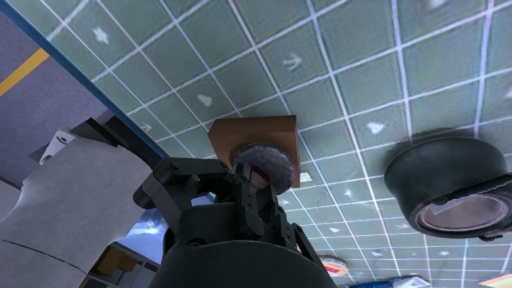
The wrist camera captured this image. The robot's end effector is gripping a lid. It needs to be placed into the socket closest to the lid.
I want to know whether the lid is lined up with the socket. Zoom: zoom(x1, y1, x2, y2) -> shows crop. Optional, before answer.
zoom(180, 50, 330, 200)
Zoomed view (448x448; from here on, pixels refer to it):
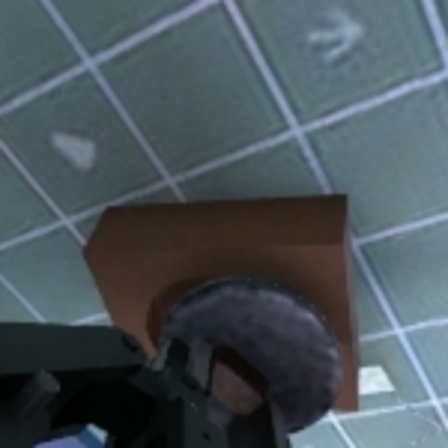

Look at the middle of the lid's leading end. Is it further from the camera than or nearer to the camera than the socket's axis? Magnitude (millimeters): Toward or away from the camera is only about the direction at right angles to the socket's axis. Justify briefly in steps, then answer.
Leading end at (256, 342), socket at (224, 337)
Gap along the axis ≈ 15.4 mm
Pushed straight in, it lands at (262, 310)
Its miss has a component of 34.7 px nearer to the camera
Scale that way ≈ 1.86 px/mm
Offset = 34.7 / 1.86 = 18.7 mm
So: Nearer, 18.7 mm

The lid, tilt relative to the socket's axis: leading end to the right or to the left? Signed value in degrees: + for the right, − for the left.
6

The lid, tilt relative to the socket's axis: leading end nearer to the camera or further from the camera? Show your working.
If it were straight, the lid would be seen about 49° from end-on
It's seen about 37° from end-on
Its rear end leans 49 - 37 = 12° nearer to the camera, so its leading end points further from the camera
So: Further

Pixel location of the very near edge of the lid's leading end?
(274, 278)

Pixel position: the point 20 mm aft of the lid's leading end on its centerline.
(242, 379)

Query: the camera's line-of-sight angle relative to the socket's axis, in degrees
49 degrees
